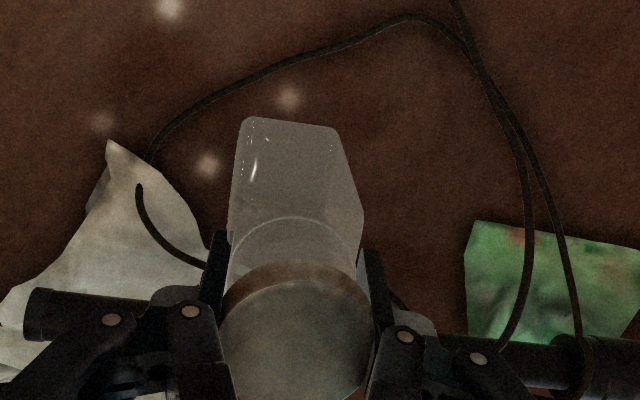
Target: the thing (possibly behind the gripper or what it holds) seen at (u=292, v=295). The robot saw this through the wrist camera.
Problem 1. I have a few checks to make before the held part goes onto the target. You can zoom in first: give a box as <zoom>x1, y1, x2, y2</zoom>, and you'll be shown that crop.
<zoom>110, 150, 360, 400</zoom>
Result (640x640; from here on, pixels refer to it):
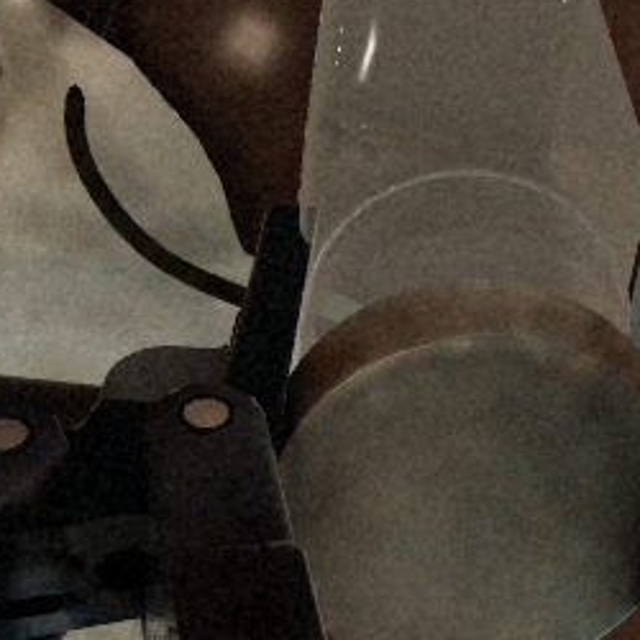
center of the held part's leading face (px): x=471, y=456
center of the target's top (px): x=468, y=372
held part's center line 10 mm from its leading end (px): x=473, y=513
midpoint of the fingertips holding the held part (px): x=472, y=289
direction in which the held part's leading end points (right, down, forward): [-0.06, -0.40, 0.91]
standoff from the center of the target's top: 5.0 mm
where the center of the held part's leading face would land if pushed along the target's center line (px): x=471, y=431
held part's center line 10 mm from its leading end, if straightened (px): x=472, y=513
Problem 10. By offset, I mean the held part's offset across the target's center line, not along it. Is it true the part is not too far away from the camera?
No
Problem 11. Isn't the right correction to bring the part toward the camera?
Yes
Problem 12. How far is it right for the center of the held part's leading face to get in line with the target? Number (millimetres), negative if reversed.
-0.2
